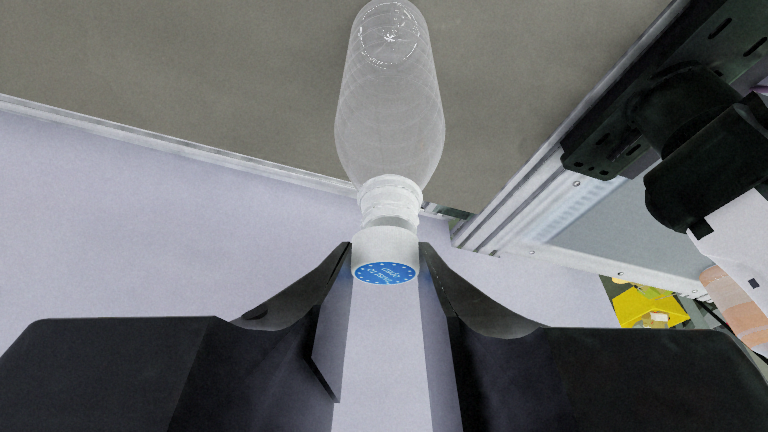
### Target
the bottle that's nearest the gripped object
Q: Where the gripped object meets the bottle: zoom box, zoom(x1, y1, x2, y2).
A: zoom(350, 180, 450, 280)
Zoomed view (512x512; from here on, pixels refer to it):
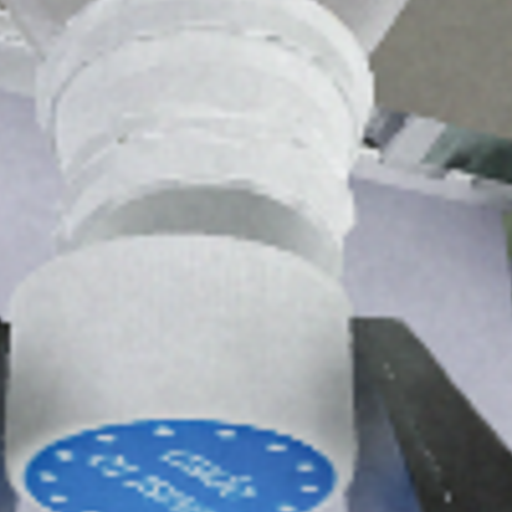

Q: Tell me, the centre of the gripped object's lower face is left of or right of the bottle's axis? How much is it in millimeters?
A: left, 2.0 mm

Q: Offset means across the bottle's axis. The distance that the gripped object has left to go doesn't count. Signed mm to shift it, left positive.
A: -2.0 mm

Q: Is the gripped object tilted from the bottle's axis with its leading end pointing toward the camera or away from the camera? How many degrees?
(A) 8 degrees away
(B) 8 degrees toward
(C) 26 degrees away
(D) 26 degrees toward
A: B

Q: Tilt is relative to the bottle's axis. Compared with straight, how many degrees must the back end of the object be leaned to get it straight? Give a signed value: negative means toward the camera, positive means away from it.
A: -8°

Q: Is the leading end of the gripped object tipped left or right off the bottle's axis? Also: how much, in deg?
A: left, 1 degree

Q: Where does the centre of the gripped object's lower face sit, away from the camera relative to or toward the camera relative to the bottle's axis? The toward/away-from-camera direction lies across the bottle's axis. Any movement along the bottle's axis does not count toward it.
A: away

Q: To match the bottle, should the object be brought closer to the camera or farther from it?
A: Closer

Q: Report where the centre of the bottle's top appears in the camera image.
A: (203, 266)

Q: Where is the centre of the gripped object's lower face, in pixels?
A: (180, 317)

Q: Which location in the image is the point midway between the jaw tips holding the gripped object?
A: (180, 304)

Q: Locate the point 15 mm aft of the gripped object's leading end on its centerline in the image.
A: (179, 477)

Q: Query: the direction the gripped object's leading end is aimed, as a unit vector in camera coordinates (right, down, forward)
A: [0.01, -0.85, 0.52]

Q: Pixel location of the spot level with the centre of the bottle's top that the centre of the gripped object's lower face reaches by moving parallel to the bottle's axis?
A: (180, 284)

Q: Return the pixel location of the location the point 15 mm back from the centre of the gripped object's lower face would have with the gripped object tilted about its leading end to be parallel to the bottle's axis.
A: (177, 465)
